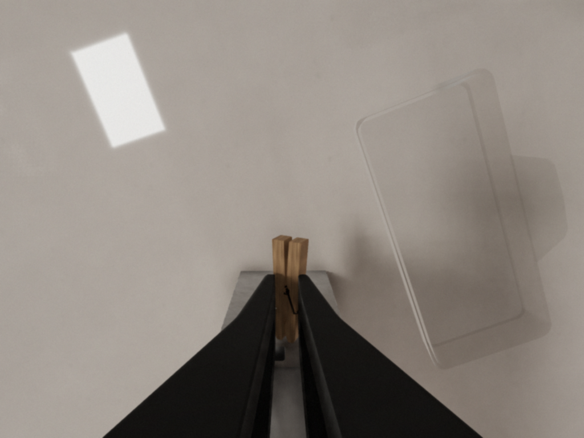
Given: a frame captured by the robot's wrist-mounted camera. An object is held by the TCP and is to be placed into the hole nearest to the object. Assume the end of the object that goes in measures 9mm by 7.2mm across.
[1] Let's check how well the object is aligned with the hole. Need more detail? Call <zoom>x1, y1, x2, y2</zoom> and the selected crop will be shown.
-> <zoom>210, 250, 370, 410</zoom>
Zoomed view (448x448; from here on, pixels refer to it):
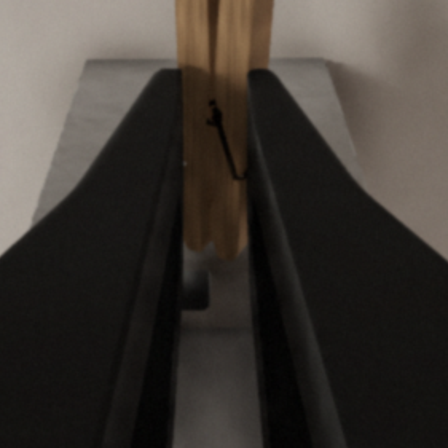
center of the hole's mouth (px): x=170, y=290
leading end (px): x=220, y=243
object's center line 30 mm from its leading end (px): x=224, y=21
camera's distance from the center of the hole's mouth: 12.4 cm
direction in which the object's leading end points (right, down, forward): [-0.02, 0.98, 0.21]
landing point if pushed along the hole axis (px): x=220, y=260
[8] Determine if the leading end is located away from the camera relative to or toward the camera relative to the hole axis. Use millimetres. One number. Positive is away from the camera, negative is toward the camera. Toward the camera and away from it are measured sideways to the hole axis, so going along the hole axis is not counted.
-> +6.0
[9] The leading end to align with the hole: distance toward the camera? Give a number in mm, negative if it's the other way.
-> +6.0
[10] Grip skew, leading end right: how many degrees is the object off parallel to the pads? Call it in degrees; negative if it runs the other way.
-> -1.3
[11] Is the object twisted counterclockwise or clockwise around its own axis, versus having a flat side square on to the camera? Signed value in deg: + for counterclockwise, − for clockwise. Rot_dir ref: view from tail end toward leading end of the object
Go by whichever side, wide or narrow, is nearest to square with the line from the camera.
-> -25.4
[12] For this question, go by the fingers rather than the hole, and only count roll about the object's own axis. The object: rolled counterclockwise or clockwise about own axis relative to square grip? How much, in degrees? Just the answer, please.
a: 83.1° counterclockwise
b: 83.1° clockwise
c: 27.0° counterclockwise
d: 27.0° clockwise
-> d
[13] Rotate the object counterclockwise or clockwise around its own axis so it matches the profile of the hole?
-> counterclockwise
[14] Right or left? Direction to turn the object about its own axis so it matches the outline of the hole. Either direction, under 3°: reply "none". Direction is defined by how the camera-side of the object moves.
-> right
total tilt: 1.2°
